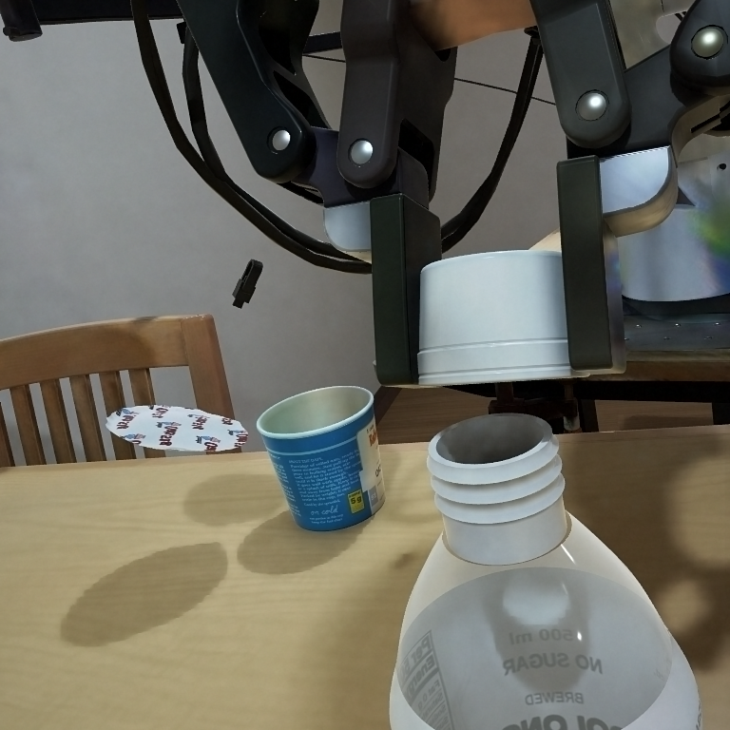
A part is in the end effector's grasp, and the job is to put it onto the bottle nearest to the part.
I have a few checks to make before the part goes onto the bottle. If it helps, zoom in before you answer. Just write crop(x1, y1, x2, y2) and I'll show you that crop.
crop(350, 210, 660, 520)
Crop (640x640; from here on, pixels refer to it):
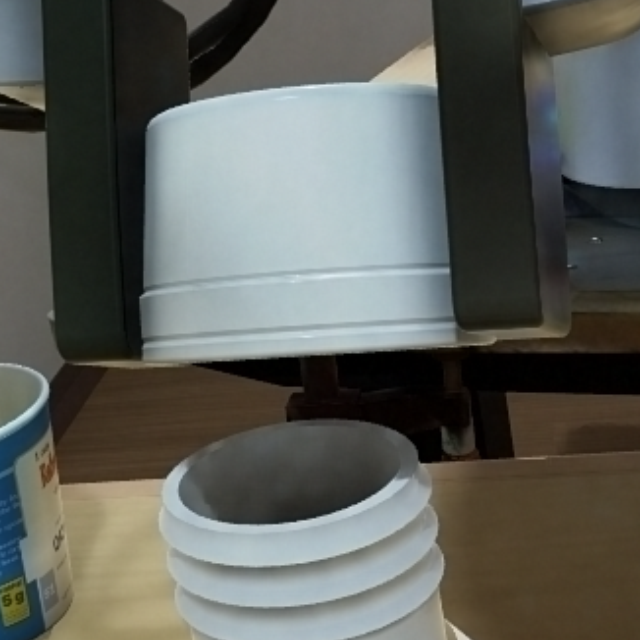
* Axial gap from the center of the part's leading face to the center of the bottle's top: 12 mm
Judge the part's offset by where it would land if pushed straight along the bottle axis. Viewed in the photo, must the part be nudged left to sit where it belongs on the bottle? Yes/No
Yes
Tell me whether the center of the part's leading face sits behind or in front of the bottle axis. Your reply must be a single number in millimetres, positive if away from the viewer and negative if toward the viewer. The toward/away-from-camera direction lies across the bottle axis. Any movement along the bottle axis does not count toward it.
-1
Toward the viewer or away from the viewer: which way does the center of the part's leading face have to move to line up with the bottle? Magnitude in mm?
Away, 1 mm
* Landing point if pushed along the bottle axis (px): (336,468)
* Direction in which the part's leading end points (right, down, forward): [0.06, 1.00, -0.03]
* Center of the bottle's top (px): (287,472)
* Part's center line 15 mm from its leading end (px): (305,196)
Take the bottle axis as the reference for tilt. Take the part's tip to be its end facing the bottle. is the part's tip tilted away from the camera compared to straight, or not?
no
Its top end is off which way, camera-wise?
Away from the camera.
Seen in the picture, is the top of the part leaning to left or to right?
right
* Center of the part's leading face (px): (316,354)
